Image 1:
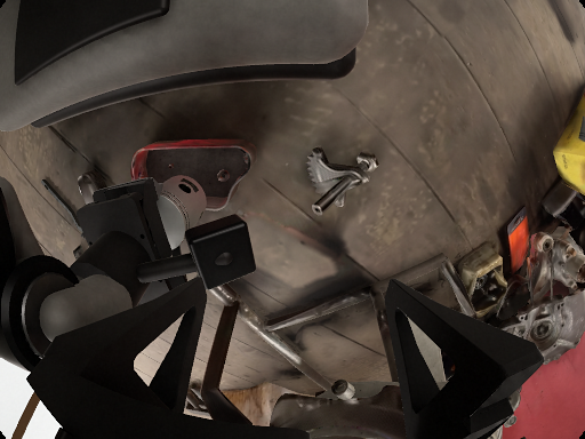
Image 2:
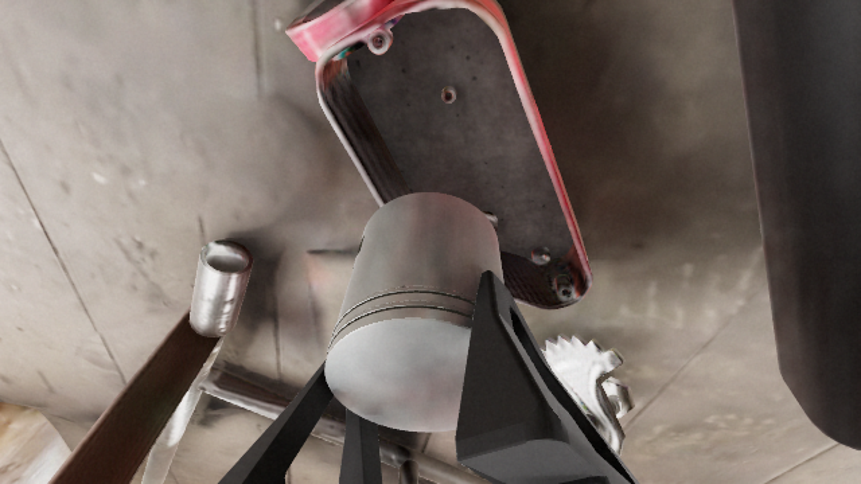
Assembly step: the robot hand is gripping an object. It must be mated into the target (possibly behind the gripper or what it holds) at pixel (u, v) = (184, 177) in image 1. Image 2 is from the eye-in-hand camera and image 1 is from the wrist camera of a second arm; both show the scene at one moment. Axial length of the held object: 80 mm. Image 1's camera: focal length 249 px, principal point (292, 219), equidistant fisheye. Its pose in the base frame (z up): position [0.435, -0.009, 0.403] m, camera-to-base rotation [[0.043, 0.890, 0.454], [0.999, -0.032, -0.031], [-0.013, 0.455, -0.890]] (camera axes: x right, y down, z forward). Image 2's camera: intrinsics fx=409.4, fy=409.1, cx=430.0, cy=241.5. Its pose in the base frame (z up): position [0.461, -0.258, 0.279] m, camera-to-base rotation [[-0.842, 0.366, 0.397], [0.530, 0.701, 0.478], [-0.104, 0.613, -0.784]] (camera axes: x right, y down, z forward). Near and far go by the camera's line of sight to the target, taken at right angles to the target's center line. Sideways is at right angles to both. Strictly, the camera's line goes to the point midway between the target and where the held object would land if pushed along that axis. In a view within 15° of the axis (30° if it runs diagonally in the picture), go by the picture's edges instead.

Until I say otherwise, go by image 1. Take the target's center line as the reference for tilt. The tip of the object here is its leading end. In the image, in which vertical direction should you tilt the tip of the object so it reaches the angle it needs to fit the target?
Up
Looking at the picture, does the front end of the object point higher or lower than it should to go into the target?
lower
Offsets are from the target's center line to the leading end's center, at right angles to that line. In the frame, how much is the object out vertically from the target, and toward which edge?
21.9 mm, toward the bottom edge
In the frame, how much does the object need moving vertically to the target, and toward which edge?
21.9 mm, toward the top edge
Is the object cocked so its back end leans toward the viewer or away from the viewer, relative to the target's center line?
Toward
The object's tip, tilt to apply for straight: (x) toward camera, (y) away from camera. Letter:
x
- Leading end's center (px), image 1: (182, 200)
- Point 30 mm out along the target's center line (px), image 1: (174, 184)
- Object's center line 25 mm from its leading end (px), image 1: (175, 207)
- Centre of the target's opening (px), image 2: (469, 198)
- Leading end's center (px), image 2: (429, 251)
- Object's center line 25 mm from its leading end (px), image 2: (427, 286)
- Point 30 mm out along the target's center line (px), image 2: (467, 233)
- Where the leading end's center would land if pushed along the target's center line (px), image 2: (434, 221)
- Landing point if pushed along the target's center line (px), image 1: (189, 193)
